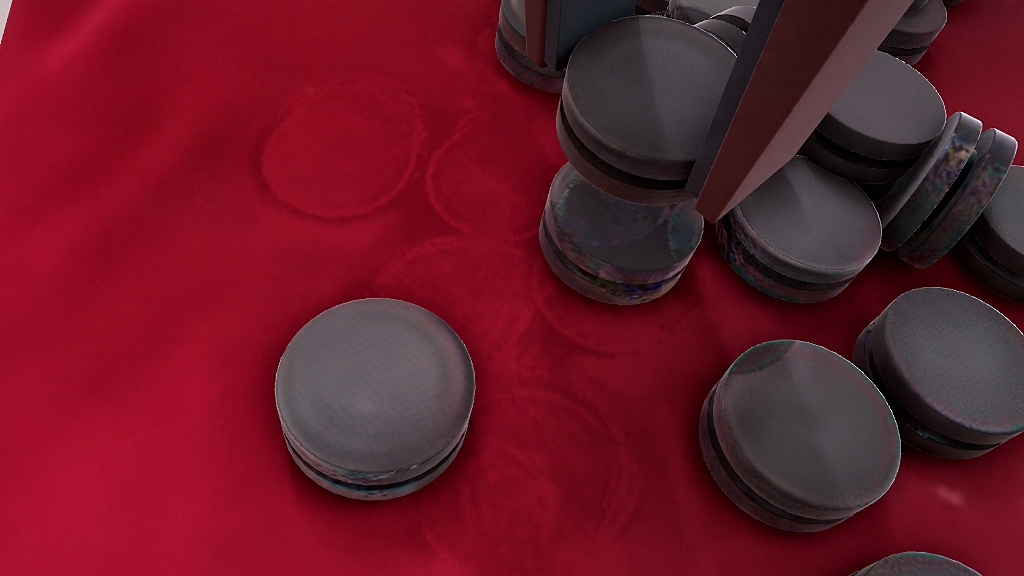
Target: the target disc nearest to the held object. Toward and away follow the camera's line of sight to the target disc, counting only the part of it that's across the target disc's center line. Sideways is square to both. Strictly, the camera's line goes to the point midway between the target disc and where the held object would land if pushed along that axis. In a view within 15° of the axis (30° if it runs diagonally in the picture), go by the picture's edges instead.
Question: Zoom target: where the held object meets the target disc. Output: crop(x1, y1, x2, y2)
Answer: crop(470, 10, 810, 350)
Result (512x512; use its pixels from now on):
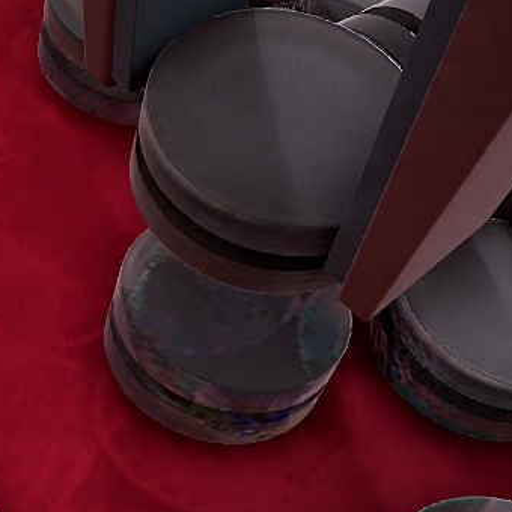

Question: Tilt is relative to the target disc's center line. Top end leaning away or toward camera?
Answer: toward

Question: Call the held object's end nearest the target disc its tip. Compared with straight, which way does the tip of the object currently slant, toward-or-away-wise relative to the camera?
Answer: Away from the camera

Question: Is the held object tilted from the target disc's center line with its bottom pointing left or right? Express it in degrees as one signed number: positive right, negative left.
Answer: 0
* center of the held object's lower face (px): (261, 184)
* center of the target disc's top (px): (237, 294)
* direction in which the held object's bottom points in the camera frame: [-0.09, 0.46, 0.88]
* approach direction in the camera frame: [-0.15, 0.56, 0.82]
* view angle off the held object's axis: 42°
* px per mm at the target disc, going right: 7.3
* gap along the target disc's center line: 20 mm
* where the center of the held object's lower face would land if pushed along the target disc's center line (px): (219, 289)
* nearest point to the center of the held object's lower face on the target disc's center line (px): (281, 189)
